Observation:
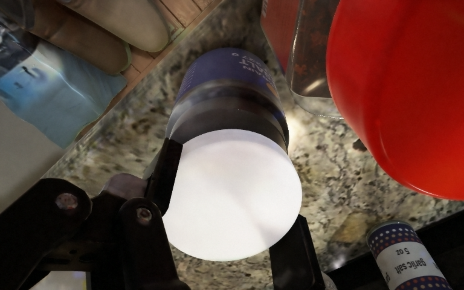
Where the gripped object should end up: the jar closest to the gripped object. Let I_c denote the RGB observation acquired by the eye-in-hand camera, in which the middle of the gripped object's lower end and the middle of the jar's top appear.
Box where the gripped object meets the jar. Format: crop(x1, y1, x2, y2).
crop(140, 70, 360, 290)
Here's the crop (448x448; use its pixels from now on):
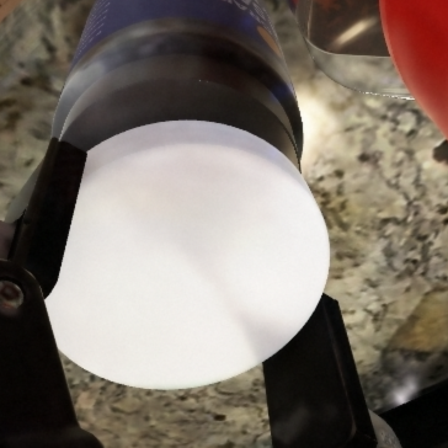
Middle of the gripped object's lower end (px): (178, 250)

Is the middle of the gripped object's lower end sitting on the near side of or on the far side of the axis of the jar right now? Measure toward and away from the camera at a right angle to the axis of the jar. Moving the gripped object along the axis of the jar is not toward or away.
Far side
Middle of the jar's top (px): (176, 190)
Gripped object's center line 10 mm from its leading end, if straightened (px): (178, 282)

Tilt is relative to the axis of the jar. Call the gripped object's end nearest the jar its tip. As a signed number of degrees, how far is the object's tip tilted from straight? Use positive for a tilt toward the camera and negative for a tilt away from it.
-8.3°

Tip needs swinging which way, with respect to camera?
Toward the camera.

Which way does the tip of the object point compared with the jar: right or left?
Left

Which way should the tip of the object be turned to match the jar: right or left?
Right
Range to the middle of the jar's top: 13.6 cm
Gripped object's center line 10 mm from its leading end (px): (182, 277)
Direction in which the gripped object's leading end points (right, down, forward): [-0.10, -0.44, 0.89]
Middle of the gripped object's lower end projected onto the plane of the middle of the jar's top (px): (178, 225)
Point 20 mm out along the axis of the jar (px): (176, 250)
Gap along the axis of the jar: 9 mm
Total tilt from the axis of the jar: 9.6°
